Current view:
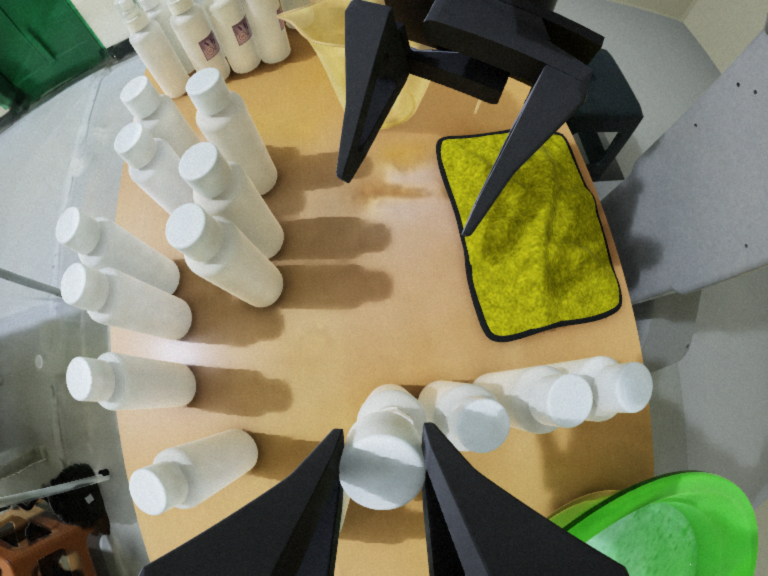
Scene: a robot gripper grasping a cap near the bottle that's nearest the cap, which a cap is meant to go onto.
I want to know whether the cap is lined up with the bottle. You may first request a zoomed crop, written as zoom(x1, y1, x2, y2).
zoom(310, 360, 450, 500)
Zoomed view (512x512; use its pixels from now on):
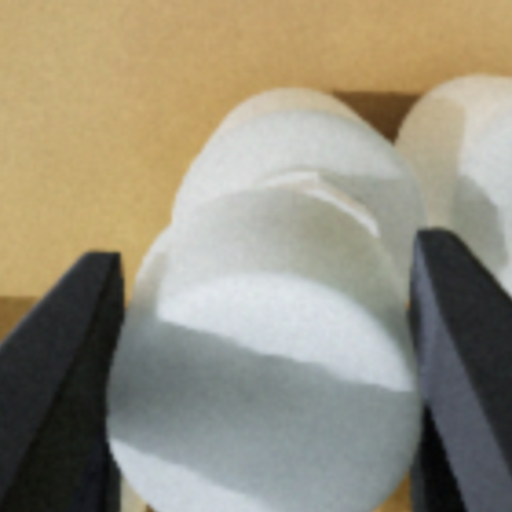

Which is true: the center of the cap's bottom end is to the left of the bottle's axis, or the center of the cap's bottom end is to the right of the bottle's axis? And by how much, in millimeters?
Left, 4 mm

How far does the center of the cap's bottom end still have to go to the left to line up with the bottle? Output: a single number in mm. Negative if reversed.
-4

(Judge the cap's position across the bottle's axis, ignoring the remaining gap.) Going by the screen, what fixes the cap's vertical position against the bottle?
Bring it lower

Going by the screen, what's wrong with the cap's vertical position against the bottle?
It's high

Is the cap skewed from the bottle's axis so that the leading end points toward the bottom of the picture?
No

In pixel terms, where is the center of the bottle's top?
(305, 270)

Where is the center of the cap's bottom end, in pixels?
(268, 314)

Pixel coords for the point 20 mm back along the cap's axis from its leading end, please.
(263, 408)

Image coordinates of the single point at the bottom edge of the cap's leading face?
(268, 432)

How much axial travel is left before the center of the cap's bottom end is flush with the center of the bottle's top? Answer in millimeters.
Hard to tell when looking along the axis: probably 25 to 42 mm. A look from the side would help.

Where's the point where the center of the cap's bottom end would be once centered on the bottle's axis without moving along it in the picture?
(313, 332)

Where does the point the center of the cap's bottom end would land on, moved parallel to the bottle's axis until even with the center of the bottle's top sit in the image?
(269, 255)

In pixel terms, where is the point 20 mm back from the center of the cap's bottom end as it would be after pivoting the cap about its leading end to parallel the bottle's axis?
(266, 364)
